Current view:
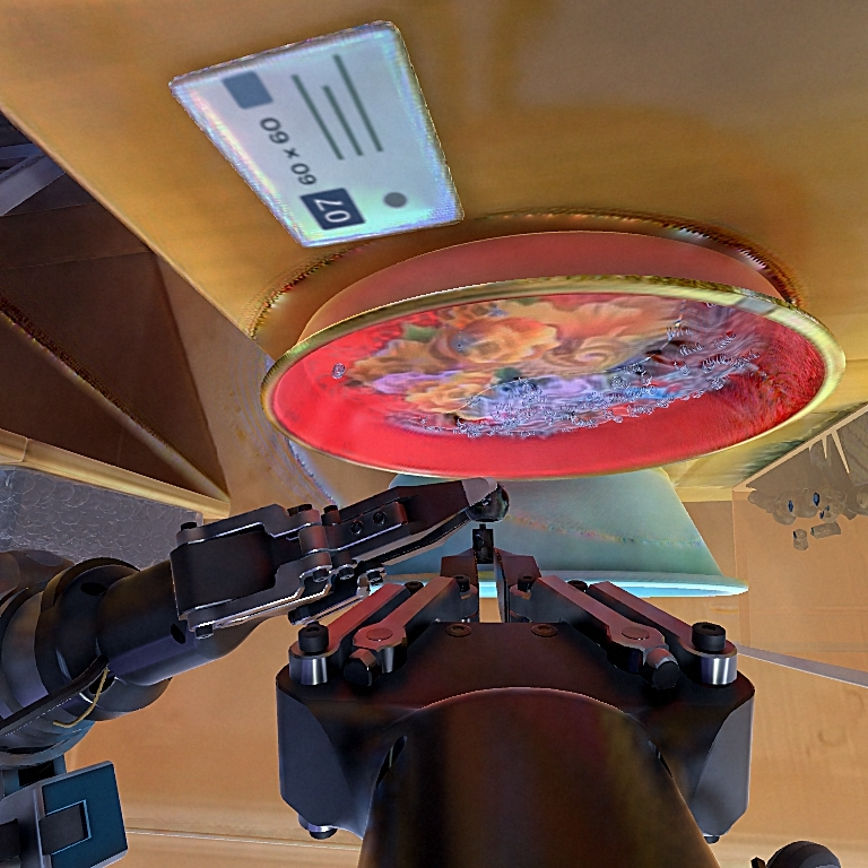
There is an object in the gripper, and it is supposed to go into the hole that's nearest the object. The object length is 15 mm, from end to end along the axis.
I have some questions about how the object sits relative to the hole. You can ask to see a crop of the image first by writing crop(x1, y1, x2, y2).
crop(430, 500, 550, 620)
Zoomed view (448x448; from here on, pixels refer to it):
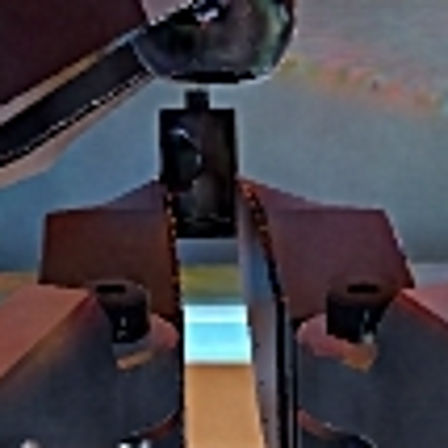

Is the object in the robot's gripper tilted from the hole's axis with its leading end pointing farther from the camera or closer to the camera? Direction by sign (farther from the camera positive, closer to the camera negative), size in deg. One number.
-5

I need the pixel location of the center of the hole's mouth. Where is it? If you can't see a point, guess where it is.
(212, 77)

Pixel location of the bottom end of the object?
(196, 90)

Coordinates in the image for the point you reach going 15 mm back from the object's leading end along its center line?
(200, 234)

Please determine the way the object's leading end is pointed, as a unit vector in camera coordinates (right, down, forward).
[-0.01, -0.98, 0.20]

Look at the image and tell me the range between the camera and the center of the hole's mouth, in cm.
23.0 cm

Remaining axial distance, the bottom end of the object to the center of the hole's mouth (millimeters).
1.0 mm

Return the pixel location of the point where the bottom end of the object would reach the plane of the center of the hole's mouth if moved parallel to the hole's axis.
(196, 80)

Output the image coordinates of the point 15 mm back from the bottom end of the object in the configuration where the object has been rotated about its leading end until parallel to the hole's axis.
(200, 233)
